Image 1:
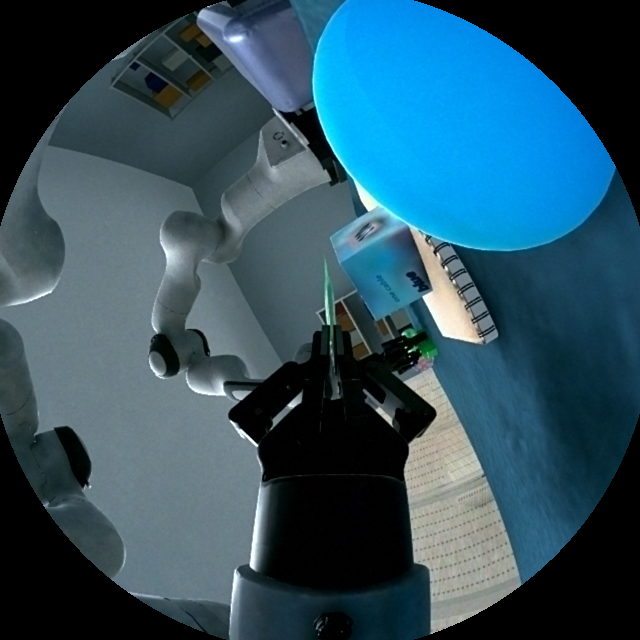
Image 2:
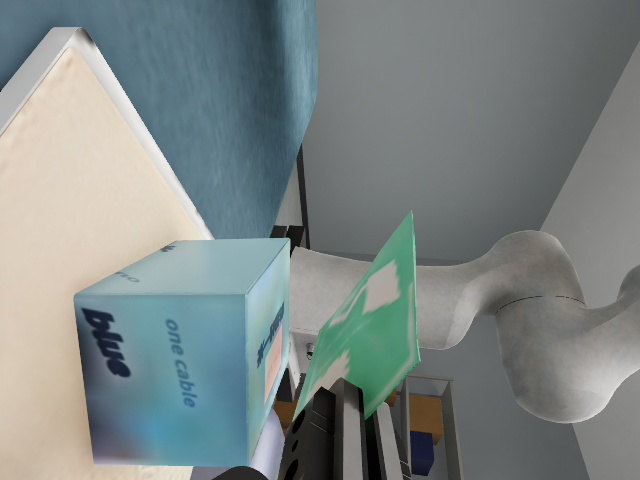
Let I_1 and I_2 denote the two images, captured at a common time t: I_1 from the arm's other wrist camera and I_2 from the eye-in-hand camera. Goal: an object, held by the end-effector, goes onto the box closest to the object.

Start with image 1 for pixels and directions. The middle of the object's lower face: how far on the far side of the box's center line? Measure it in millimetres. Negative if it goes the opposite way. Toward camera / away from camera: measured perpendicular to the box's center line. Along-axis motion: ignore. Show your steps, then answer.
Image 1: leading end at (334, 305), box at (352, 276)
Image 2: leading end at (336, 332), box at (273, 335)
Let g be the gap along the axis, d the offset away from image 1's camera, and s the offset downward in image 1
s ≈ 16.2 mm
In image 1 it looks 30.0 mm out along the axis: 1.0 g - 0.07 d = 30.0
In image 2 it looks -3.5 mm across the axis (down is positive): -0.87 d - 0.49 s = -3.5
Solving: g = 29.6 mm, d = -5.1 mm
So: -5.1

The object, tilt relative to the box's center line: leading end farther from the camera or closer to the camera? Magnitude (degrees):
Farther, 13°

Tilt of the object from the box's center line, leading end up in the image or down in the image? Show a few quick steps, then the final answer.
Leading end at (334, 305)
10 mm back along its center line: (324, 306)
If it were straight, that would be at (326, 310)
The difference has a component of 4.2 px up in the image
At about 0.99 px/mm, that's 4.2 / 0.99 = 4.2 mm
Its rear end leans asin(4.2 / 10) = 25° that way, so its leading end points down in the image
So: Down

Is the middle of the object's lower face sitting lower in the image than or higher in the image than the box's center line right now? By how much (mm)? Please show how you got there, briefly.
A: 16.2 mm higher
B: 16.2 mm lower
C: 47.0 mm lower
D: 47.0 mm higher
Leading end at (334, 305), box at (352, 276)
Gap along the axis ≈ 29.7 mm
Pushed straight on, it lands at (360, 291)
Its miss has a component of 16.4 px down in the image
Scale that way ≈ 1.01 px/mm
Offset = 16.4 / 1.01 = 16.2 mm
So: B
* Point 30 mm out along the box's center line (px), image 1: (327, 291)
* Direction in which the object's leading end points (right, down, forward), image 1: [1.00, -0.08, -0.03]
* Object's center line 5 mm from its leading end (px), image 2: (346, 338)
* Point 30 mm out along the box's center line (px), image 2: (338, 341)
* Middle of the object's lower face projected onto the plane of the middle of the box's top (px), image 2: (265, 326)

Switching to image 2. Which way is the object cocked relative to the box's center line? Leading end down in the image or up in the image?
Up
